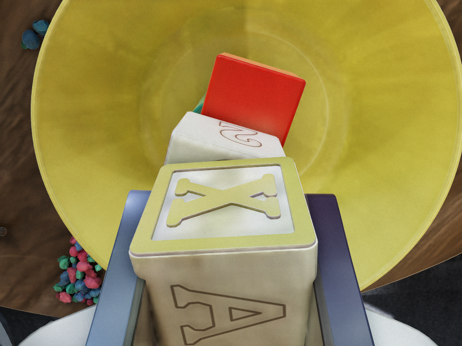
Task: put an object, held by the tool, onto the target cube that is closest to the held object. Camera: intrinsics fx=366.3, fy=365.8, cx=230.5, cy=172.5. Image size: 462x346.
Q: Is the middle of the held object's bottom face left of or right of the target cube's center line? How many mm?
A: right, 4.5 mm

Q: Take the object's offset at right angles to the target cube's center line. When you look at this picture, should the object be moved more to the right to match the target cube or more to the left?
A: left

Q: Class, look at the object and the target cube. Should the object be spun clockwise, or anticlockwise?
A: clockwise

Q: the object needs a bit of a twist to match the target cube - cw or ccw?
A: cw

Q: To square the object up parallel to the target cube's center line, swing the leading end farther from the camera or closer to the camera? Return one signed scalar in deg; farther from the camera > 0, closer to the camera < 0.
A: 10.0

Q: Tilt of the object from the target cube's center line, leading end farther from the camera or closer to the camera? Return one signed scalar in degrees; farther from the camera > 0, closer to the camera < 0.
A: -10.0

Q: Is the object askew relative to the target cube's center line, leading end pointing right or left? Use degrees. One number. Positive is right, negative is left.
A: -1.1

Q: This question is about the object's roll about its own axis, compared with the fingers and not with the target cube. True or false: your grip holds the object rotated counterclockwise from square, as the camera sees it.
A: True

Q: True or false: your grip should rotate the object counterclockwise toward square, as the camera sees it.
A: False
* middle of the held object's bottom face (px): (232, 214)
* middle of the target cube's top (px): (215, 201)
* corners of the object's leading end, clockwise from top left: (161, 163), (292, 153), (293, 257), (182, 263)
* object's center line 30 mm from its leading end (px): (230, 318)
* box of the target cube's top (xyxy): [145, 131, 291, 264]
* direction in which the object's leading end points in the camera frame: [0.02, -0.50, 0.87]
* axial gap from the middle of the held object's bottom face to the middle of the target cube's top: 5.9 mm
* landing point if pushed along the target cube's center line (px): (232, 203)
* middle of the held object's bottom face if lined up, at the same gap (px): (213, 212)
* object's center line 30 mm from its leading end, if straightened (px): (229, 295)
